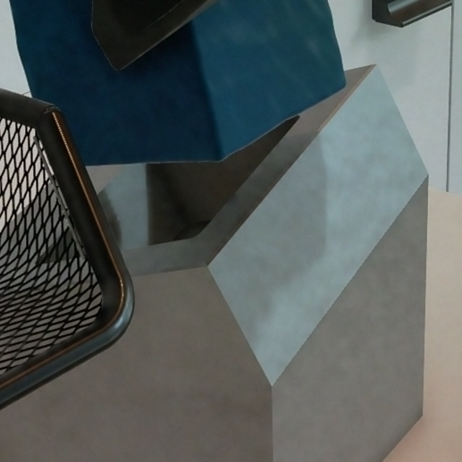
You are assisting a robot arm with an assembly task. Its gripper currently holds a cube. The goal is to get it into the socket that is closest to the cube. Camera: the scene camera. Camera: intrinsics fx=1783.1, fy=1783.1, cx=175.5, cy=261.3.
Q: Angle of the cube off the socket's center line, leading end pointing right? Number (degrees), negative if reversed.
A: -13.6
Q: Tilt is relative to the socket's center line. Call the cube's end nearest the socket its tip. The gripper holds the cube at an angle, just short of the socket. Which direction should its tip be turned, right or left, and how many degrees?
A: Right, 13.6 degrees
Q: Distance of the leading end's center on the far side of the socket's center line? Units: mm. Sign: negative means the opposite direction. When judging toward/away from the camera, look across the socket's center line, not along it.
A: -17.0
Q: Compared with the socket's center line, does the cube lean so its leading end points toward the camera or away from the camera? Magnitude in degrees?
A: 3.2° toward
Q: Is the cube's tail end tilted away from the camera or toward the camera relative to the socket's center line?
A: Away
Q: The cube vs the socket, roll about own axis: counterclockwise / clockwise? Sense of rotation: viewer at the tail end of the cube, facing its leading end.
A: Clockwise
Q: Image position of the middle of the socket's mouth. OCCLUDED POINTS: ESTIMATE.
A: (167, 189)
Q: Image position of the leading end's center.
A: (198, 126)
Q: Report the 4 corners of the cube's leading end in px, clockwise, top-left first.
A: (43, 167), (180, 92), (351, 85), (219, 167)
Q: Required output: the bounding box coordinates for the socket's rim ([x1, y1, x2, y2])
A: [29, 112, 304, 266]
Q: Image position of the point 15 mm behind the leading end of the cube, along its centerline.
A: (185, 72)
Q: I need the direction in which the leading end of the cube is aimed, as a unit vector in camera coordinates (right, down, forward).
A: [0.23, 0.92, 0.32]
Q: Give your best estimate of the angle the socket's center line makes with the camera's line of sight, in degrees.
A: 70.1
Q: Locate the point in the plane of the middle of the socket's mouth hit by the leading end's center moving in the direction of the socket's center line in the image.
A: (227, 182)
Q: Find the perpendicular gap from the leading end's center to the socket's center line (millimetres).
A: 22.8
